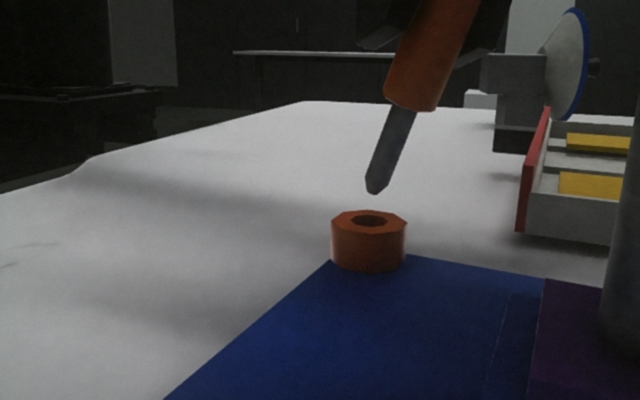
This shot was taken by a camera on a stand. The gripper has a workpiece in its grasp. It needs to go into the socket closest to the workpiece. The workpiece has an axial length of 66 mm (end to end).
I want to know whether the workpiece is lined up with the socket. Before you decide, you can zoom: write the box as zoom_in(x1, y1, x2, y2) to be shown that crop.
zoom_in(260, 90, 440, 270)
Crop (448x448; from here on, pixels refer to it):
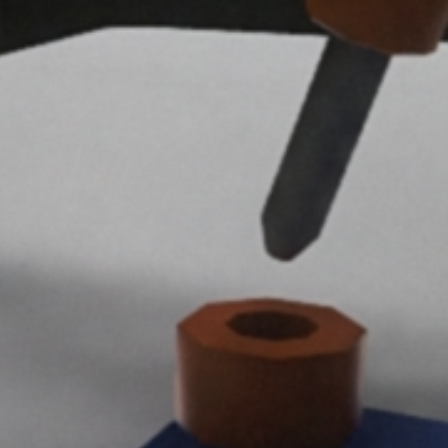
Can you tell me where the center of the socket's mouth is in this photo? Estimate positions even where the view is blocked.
(271, 325)
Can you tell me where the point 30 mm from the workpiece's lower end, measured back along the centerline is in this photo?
(374, 9)
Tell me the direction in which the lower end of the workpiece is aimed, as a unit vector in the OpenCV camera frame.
[-0.29, 0.84, 0.45]
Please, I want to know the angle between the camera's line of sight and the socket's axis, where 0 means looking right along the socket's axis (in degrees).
71 degrees
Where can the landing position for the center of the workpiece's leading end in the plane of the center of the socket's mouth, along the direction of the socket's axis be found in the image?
(275, 317)
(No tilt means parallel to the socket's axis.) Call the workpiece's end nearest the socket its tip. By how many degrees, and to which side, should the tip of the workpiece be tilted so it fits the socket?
17° to the right
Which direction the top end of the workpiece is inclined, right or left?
It is inclined to the right.
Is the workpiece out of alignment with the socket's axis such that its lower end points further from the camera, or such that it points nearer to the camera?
Further
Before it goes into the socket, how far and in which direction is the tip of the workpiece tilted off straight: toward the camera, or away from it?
10° away from the camera
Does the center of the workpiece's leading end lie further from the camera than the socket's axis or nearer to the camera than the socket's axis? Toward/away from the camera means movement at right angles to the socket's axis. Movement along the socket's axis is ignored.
Further
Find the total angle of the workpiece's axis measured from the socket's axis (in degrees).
20 degrees
